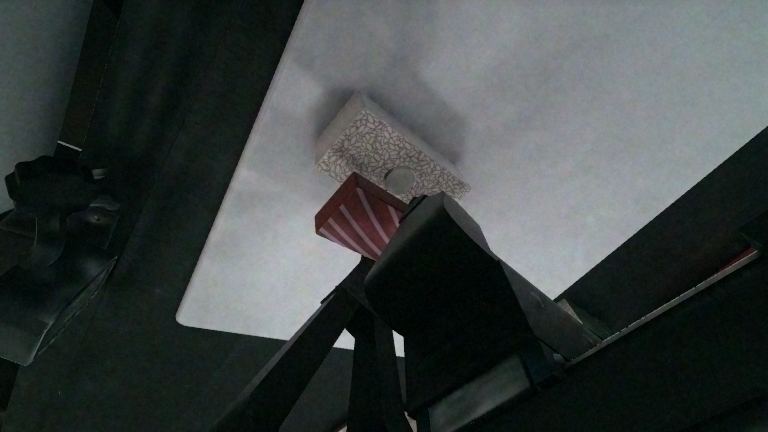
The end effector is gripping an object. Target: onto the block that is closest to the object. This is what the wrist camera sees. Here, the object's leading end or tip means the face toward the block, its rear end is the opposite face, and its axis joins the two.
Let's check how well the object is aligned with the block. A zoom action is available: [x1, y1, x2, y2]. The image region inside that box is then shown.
[270, 50, 530, 310]
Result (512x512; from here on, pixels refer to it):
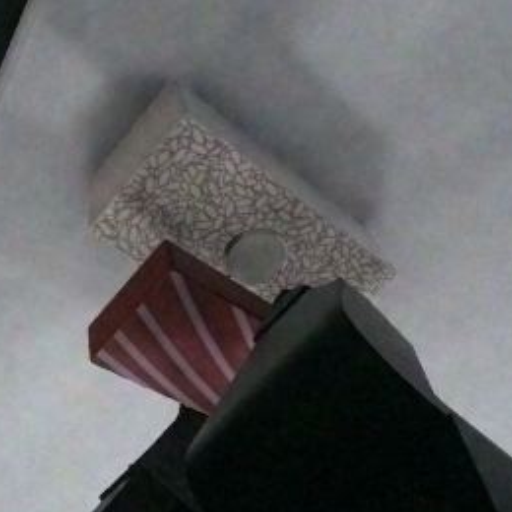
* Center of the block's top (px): (256, 259)
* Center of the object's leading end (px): (267, 363)
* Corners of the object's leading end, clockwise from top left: (164, 236), (414, 390), (339, 451), (83, 328)
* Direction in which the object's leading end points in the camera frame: [-0.21, -0.64, 0.74]
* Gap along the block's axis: 25.9 mm
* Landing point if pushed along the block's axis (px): (241, 292)
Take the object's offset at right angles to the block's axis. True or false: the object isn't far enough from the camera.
False
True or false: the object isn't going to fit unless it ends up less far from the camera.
True
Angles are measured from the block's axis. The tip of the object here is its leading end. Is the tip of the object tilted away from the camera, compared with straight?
No
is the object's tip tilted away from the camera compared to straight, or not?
no
